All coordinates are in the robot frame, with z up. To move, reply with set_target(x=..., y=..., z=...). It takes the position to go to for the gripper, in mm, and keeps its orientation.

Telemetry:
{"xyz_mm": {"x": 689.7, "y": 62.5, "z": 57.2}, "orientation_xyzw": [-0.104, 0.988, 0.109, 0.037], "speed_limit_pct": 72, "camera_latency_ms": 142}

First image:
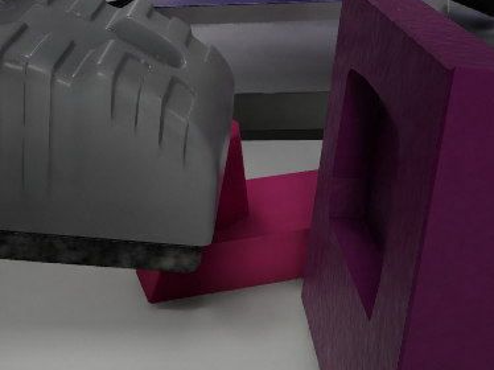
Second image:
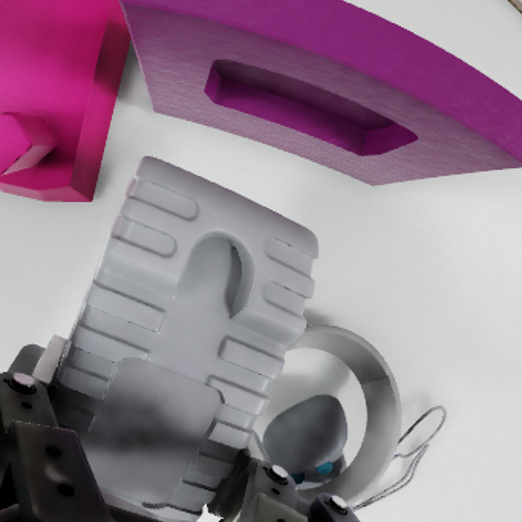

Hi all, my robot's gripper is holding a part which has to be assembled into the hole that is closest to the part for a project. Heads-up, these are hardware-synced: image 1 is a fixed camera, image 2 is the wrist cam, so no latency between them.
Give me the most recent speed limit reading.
72%
